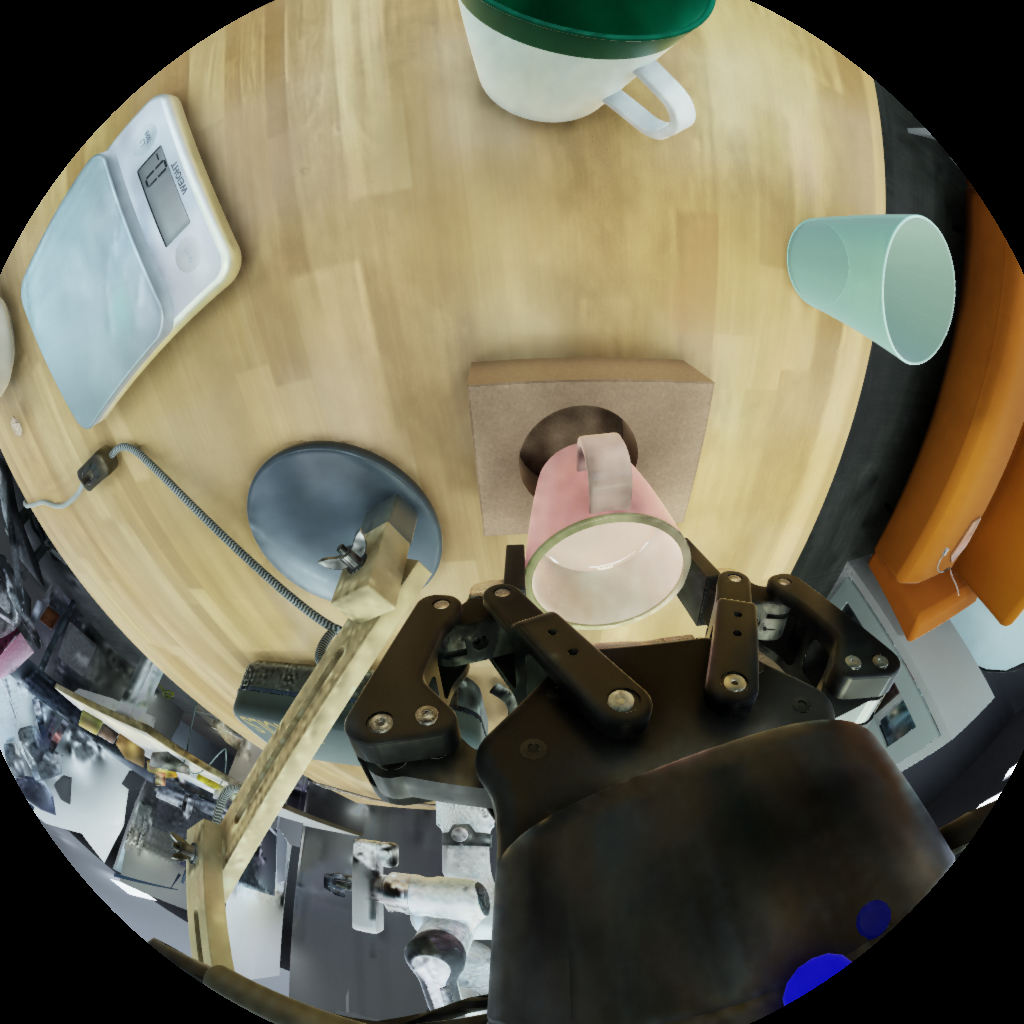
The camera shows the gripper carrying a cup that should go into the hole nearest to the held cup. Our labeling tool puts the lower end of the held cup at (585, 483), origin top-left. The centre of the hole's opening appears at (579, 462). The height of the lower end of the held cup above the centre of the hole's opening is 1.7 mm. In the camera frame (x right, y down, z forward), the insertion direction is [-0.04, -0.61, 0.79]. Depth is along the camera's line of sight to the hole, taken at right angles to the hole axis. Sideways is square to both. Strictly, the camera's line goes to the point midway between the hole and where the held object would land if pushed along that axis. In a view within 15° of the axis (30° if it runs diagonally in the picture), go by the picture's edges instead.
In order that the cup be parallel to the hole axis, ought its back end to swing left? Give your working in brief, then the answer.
Leading end at (585, 483)
50 mm back along its center line: (602, 552)
If it were straight, that would be at (608, 550)
The difference has a component of 6.1 px left
At about 2.42 px/mm, that's 6.1 / 2.42 = 2.5 mm
Its back end leans asin(2.5 / 50) = 3° that way, so its leading end points right
So: no
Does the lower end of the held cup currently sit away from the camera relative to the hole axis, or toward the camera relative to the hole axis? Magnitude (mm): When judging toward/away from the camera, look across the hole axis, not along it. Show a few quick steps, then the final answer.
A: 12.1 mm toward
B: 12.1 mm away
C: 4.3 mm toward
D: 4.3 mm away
Leading end at (585, 483), hole at (579, 462)
Gap along the axis ≈ 1.7 mm
Pushed straight in, it lands at (585, 481)
Its miss has a component of 19.9 px away from the camera
Scale that way ≈ 1.65 px/mm
Offset = 19.9 / 1.65 = 12.1 mm
So: B
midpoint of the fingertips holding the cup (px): (597, 556)
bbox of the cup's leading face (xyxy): [537, 440, 632, 520]
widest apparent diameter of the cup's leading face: 96 px
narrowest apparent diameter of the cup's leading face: 78 px
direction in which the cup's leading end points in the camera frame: [0.01, -0.63, 0.78]
